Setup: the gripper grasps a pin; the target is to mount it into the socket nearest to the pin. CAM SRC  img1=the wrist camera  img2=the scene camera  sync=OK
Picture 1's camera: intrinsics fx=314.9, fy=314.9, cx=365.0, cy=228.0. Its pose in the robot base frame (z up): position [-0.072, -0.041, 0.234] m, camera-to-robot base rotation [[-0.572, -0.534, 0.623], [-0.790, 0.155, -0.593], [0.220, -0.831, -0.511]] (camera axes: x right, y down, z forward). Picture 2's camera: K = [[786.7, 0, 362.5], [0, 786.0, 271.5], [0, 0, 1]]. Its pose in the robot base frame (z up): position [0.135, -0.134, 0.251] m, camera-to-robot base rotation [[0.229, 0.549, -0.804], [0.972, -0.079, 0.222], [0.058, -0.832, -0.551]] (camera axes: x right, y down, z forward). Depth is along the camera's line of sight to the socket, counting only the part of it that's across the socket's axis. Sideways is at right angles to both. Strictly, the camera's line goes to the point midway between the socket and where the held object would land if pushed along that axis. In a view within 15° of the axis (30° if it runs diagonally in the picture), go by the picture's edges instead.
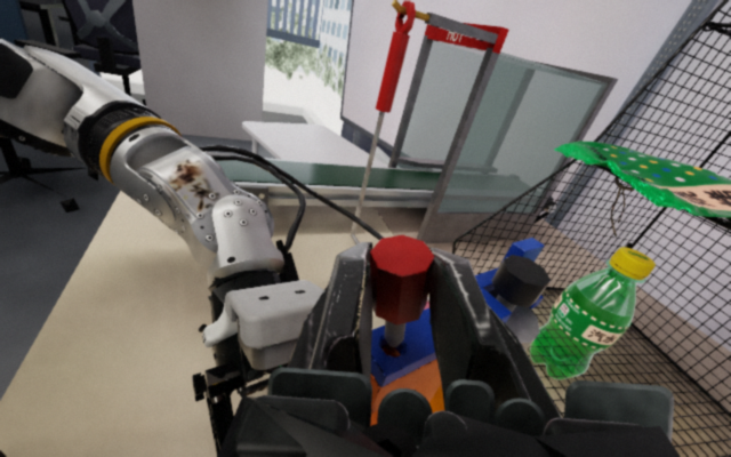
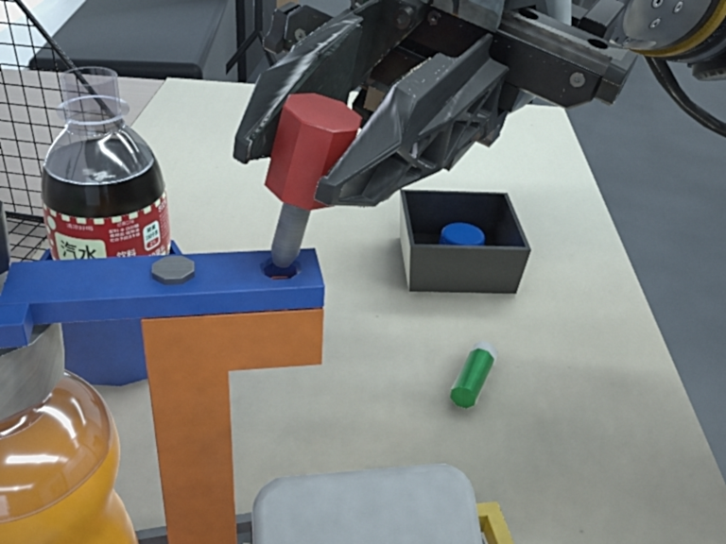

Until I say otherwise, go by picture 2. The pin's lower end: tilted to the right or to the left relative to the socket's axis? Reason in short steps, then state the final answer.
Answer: Lower end at [281, 263]
30 mm back along its center line: [310, 158]
If it were straight, that would be at [281, 153]
The difference has a component of 29.1 px to the right
At about 4.4 px/mm, that's 29.1 / 4.4 = 6.6 mm
Its tail end leans asin(6.6 / 30) = 13° that way, so its lower end points to the left
Answer: left

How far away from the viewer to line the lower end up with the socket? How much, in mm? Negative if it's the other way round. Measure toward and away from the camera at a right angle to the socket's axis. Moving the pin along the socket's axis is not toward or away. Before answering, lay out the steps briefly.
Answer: Picture 2: lower end at [281, 263], socket at [280, 267]
Picture 1: lower end at [393, 342], socket at [392, 345]
Let g be the gap along the axis, d the offset away from picture 2's camera, and s the offset to the right in picture 2
s ≈ 0.1 mm
In picture 2 it looks 1.1 mm out along the axis: 0.84 g + 0.55 d = 1.1
In picture 1 it looks 0.9 mm out along the axis: 0.66 g - 0.48 d - 0.57 s = 0.9
Solving: g = 1.4 mm, d = -0.1 mm
Answer: 0.1

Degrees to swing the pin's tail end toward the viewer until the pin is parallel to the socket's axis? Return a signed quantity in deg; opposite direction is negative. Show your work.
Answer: If it were straight, the pin would be seen about 57° from end-on
It's seen about 56° from end-on
Its tail end leans 57 - 56 = 1° toward the viewer, so its lower end points away from the viewer
Answer: -1

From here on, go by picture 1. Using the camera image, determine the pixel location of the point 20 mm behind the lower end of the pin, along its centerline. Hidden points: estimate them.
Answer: [397, 305]

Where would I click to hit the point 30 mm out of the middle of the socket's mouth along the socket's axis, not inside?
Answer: [418, 284]

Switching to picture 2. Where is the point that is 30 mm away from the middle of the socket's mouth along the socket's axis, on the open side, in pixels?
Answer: [280, 158]

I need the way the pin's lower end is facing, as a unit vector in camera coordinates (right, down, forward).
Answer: [-0.28, 0.79, 0.54]

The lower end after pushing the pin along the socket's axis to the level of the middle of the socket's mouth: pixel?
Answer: [281, 268]

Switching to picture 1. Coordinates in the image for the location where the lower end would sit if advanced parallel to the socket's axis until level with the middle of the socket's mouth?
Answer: [392, 345]
